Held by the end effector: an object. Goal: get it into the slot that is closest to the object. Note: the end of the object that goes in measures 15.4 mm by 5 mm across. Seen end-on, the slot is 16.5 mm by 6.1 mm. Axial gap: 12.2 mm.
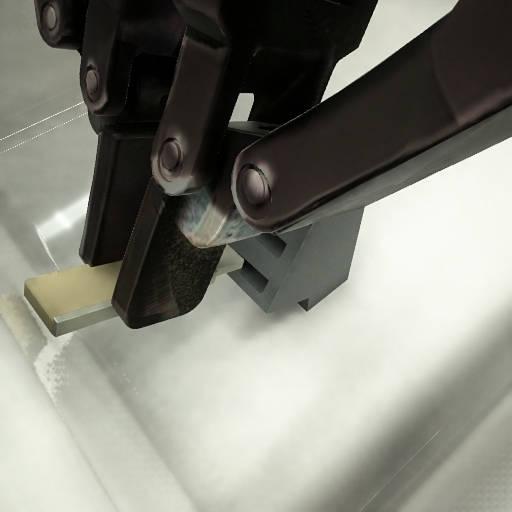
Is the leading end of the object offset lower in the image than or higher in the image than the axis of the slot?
Lower
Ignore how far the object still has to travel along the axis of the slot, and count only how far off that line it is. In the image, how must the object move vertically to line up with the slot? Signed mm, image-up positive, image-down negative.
+2 mm
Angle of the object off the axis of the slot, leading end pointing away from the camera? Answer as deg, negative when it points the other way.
-2
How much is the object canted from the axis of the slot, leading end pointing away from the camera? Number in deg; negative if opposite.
-2
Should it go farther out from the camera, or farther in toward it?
Farther in toward the camera, 3 mm.
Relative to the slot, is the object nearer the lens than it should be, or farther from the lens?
Farther
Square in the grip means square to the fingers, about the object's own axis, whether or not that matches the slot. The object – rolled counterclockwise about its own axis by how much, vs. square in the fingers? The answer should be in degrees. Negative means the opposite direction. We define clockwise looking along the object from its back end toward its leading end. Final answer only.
0
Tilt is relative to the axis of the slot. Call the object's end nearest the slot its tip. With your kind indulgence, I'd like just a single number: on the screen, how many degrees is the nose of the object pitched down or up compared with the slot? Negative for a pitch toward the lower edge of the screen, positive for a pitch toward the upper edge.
+3°
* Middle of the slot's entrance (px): (264, 235)
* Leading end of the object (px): (230, 251)
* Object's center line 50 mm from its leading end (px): (64, 300)
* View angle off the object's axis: 49°
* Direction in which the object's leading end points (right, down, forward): [0.69, -0.22, 0.69]
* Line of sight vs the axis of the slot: 43°
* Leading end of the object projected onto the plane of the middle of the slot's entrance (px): (258, 245)
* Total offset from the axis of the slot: 4 mm
